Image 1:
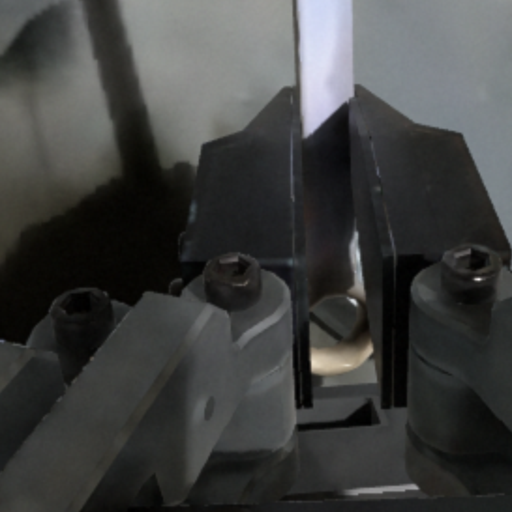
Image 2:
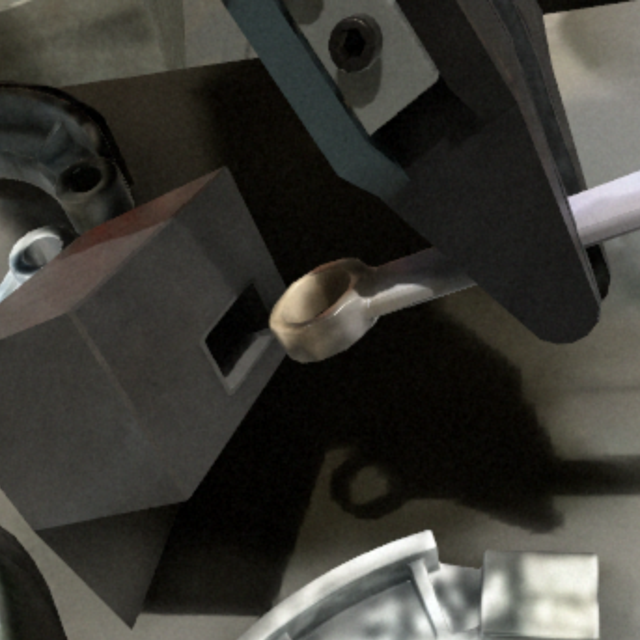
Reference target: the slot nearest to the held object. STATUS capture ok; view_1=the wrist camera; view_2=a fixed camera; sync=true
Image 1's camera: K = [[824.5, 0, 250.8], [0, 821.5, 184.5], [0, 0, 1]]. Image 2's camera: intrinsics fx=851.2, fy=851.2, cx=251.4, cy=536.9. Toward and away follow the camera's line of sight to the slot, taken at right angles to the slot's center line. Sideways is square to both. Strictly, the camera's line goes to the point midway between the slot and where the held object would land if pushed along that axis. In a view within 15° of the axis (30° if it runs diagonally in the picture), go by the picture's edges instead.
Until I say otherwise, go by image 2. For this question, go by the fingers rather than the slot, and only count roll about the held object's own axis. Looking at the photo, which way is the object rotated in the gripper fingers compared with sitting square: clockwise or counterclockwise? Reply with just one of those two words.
counterclockwise
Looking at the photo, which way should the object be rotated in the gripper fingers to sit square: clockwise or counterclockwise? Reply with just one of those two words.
clockwise
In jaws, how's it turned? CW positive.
-17°
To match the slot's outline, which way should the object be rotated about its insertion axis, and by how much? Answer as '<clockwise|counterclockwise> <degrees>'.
clockwise 11
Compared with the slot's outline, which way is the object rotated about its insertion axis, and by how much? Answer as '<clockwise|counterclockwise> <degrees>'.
counterclockwise 11
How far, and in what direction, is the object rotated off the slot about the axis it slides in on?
11 degrees counterclockwise
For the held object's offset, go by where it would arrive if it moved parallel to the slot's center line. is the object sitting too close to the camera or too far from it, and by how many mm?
too close to the camera, 2.5 mm
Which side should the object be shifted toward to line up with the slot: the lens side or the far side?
the far side
